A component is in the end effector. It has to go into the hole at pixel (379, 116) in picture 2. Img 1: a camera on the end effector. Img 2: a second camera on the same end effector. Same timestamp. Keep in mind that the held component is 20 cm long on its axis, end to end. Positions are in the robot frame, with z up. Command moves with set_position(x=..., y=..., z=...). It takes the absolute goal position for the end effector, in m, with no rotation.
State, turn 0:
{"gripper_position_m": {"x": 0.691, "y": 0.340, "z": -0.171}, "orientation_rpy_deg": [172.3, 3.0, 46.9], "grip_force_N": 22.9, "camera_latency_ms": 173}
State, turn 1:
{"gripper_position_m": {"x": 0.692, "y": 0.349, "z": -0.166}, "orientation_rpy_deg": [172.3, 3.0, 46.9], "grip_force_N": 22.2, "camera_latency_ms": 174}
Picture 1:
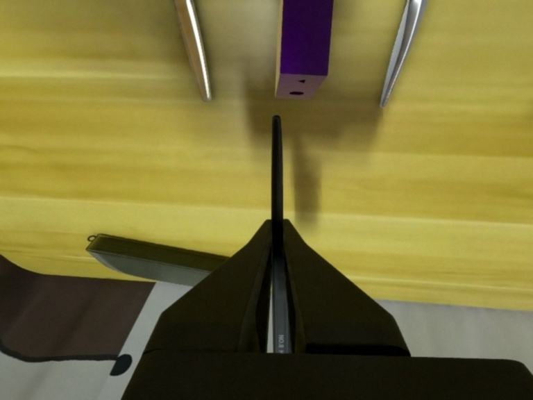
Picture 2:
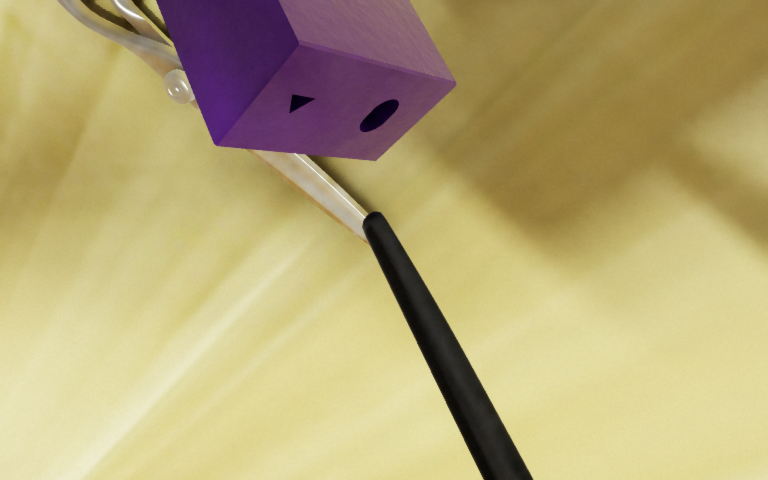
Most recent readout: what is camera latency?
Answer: 174 ms

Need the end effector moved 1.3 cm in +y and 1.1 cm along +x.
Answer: set_position(x=0.703, y=0.362, z=-0.166)
